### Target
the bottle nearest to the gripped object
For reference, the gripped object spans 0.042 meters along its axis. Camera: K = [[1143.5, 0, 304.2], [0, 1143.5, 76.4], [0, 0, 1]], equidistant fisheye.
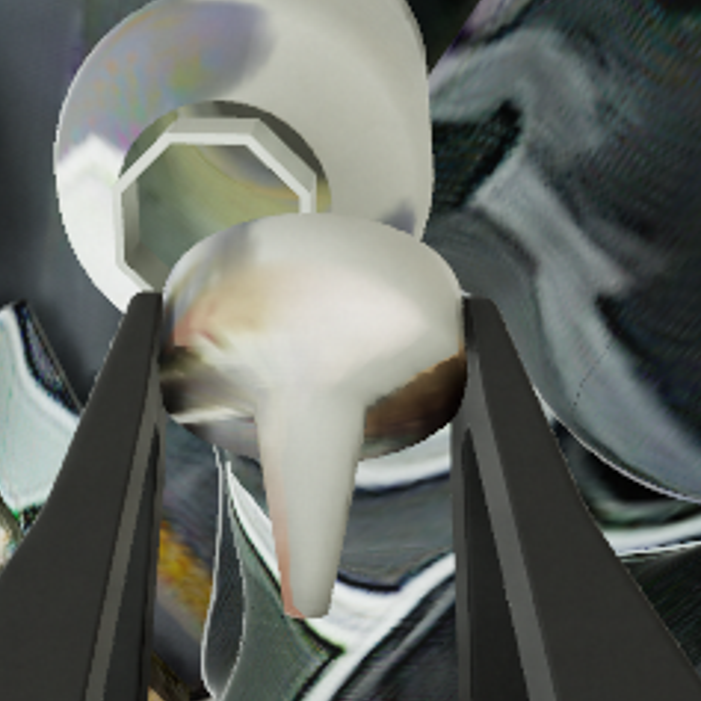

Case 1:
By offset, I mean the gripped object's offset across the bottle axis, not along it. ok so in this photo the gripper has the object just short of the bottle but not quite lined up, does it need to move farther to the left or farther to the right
farther to the left
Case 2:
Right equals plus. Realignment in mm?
-16 mm
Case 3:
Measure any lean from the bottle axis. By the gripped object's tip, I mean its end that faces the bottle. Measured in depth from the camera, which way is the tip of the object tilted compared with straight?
Toward the camera
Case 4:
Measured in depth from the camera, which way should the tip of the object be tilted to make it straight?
Away from the camera
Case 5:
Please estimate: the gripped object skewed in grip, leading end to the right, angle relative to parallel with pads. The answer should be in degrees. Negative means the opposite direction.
+1
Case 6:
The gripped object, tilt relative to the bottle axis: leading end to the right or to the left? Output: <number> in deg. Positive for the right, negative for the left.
-12
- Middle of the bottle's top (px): [210, 231]
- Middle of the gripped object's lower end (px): [312, 304]
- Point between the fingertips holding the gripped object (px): [312, 316]
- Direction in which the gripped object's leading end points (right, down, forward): [0.02, -0.67, 0.74]
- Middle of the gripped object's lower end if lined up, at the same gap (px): [178, 295]
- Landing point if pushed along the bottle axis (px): [326, 238]
